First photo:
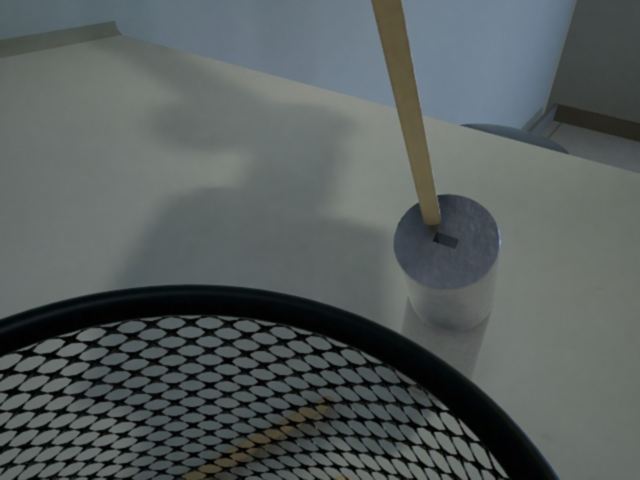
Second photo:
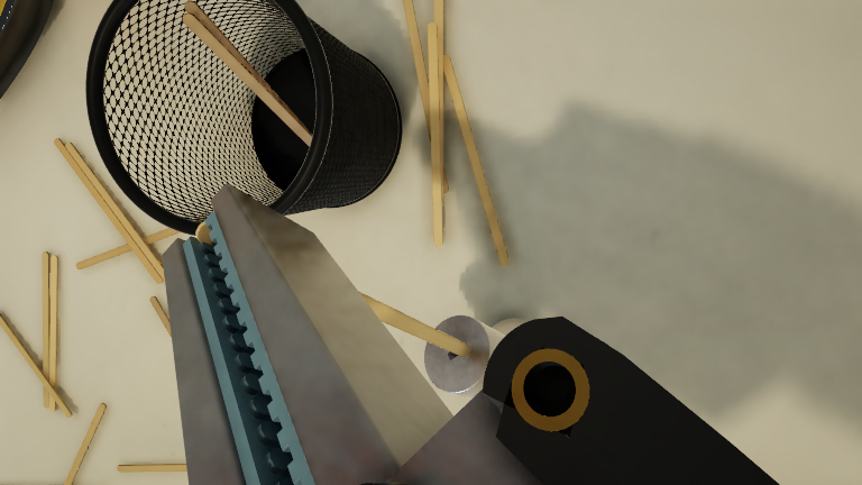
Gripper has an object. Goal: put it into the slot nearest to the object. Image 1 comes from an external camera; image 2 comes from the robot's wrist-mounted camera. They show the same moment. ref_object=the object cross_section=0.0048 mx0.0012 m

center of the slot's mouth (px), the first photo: [445, 240]
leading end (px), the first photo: [432, 223]
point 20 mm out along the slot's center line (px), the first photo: [442, 209]
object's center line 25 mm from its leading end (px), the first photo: [423, 178]
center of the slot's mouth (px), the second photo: [455, 352]
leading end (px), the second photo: [468, 352]
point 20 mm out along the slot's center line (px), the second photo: [425, 340]
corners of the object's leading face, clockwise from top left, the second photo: [470, 346], [472, 347], [466, 358], [463, 356]
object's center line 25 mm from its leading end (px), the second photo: [433, 336]
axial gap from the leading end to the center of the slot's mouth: 0.9 mm
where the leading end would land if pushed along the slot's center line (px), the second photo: [469, 352]
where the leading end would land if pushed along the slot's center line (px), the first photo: [433, 224]
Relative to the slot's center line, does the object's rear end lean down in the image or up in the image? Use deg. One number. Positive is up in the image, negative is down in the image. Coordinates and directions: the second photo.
1
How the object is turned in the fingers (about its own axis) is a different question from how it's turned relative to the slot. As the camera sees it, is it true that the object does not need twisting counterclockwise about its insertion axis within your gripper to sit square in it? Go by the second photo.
Yes
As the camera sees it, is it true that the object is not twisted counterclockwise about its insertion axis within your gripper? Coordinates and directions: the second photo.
No
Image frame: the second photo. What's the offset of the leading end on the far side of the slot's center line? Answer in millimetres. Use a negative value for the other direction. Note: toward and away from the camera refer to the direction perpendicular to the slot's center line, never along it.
-5.8
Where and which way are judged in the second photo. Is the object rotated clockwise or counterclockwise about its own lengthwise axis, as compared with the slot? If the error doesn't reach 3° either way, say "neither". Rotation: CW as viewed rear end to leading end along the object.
counterclockwise
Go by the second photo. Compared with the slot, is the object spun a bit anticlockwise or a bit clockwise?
anticlockwise
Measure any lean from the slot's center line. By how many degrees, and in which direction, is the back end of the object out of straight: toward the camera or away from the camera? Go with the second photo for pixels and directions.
2°, toward the camera
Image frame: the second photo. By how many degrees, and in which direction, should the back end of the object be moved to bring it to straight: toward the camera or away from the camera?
2°, away from the camera
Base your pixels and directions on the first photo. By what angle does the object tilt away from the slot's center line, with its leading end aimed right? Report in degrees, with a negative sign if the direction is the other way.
1
